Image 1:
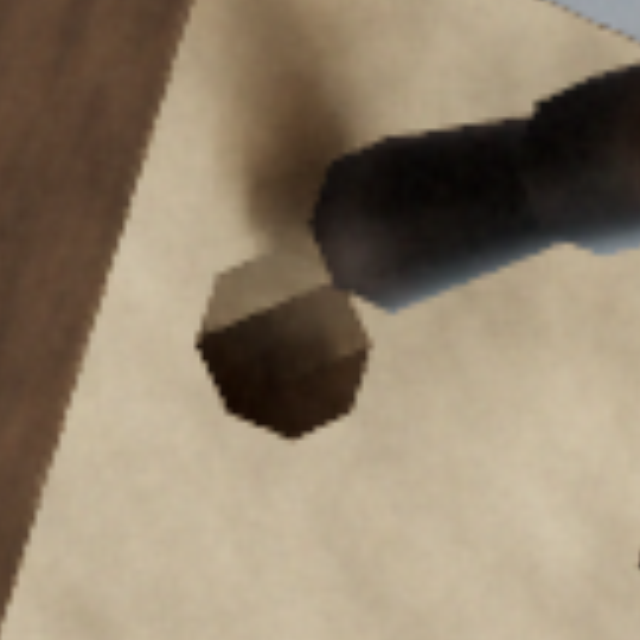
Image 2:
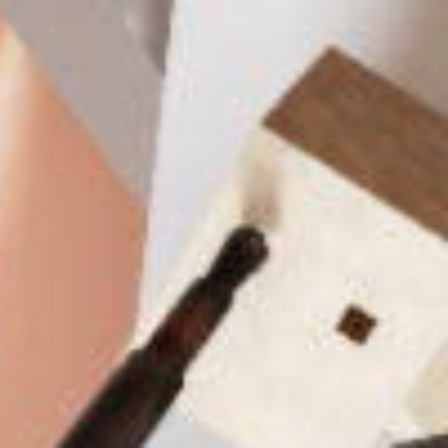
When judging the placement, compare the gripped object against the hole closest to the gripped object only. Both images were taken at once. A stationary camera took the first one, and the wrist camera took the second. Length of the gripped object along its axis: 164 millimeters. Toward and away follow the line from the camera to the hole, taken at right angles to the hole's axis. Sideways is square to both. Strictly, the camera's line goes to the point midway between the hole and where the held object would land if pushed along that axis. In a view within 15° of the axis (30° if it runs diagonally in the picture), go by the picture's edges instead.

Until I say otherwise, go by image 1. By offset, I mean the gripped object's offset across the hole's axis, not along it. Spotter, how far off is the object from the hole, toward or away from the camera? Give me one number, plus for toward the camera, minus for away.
-3 mm
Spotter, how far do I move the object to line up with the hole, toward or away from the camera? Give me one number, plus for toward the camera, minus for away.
+3 mm
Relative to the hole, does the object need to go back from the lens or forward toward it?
Forward toward the lens, 3 mm.
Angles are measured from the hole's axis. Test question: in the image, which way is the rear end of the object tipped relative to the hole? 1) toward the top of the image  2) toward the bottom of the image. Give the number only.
2
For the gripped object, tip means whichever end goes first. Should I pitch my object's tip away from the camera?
No.
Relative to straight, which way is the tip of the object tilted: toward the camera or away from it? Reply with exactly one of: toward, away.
away
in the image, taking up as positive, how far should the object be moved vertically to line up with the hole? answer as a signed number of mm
-3 mm
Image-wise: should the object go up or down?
Down
